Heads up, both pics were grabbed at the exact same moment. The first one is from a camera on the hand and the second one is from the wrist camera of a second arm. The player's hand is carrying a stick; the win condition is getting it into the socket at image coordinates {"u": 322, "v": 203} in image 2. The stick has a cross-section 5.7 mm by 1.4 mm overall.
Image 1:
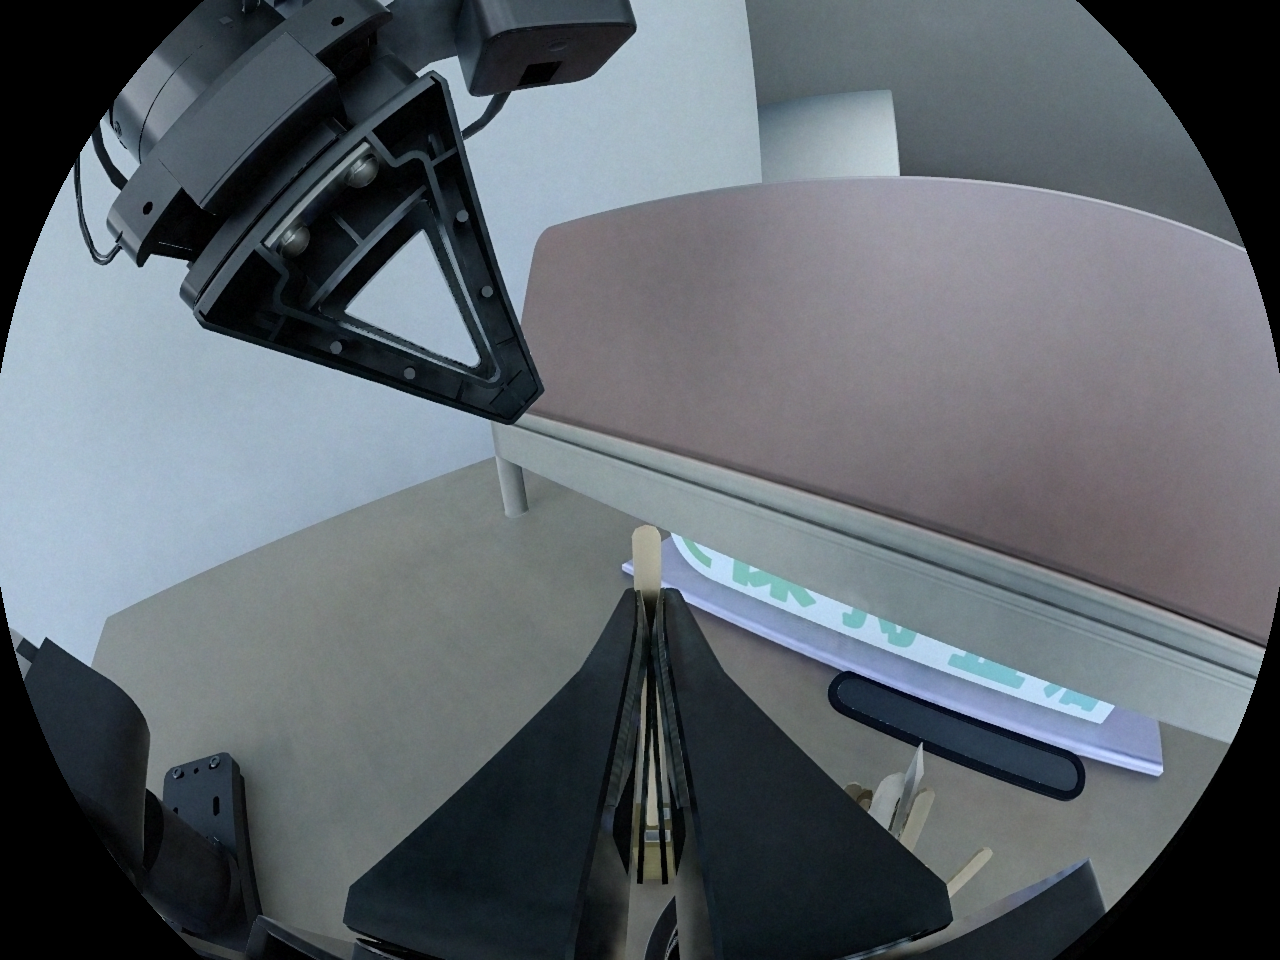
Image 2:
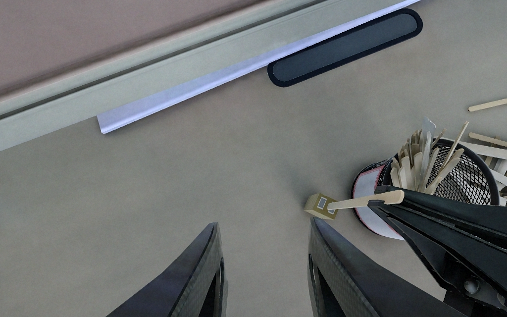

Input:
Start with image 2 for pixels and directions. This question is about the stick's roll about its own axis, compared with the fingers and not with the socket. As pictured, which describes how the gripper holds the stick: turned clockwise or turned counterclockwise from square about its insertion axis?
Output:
It's held turned counterclockwise from square.

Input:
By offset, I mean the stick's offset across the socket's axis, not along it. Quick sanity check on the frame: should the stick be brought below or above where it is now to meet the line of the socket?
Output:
Above

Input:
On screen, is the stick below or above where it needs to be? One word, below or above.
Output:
below

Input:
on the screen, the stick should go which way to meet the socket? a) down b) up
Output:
b

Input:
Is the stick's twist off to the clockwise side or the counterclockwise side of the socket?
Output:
counterclockwise

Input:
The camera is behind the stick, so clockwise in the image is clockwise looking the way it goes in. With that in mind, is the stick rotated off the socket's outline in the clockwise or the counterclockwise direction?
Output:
It's rotated off in the counterclockwise direction.

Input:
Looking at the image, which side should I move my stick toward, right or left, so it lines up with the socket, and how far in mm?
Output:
Left, 5.0 mm

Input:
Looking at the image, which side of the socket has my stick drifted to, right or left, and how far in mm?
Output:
Right, 5.0 mm
